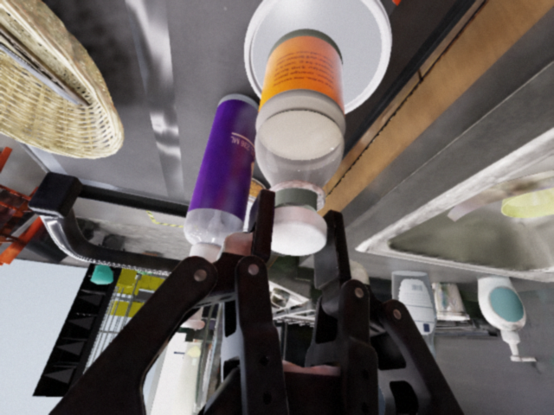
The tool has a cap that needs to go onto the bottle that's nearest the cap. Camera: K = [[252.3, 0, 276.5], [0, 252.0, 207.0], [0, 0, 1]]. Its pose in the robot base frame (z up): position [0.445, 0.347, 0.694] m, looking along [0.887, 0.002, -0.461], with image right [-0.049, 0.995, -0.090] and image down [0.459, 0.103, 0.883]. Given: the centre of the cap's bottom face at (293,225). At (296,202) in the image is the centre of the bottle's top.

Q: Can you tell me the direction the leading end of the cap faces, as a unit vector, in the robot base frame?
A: [0.14, 0.03, -0.99]

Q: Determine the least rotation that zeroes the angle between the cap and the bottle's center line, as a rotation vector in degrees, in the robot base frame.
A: [-2, 8, 0]

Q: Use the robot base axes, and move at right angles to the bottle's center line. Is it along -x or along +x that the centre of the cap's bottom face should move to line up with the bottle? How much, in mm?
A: 9.7 mm +x

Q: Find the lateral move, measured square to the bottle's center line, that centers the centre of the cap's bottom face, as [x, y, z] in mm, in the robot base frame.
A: [9.7, 1.7, 0.0]

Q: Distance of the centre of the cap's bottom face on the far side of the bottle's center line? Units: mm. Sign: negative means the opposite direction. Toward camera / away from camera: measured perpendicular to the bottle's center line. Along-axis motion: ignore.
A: -9.8

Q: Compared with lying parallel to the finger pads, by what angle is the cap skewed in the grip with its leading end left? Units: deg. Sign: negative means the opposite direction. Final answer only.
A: -3

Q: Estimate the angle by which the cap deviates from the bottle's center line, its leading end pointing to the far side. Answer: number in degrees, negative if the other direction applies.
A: +8

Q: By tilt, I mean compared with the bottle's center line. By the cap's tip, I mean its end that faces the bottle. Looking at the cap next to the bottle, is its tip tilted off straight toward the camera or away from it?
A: Its tip is tilted off away from the camera.

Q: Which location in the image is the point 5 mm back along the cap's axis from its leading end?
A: (292,233)

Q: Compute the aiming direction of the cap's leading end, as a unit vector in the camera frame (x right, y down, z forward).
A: [0.12, -0.81, 0.58]

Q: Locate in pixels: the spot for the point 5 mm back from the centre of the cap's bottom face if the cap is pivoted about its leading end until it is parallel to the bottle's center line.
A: (292,234)

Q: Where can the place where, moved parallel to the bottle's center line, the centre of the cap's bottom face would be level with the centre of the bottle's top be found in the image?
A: (295,194)
